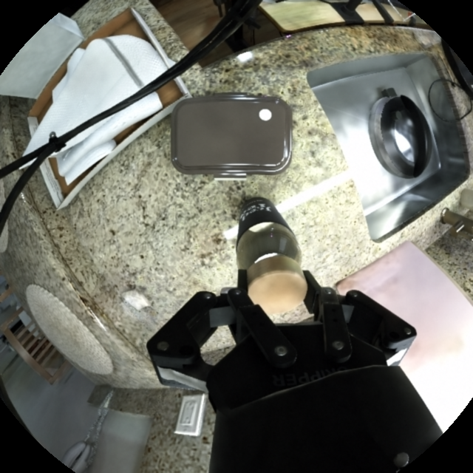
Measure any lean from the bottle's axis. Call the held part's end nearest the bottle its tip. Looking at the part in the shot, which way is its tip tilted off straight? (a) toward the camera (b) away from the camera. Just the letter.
a
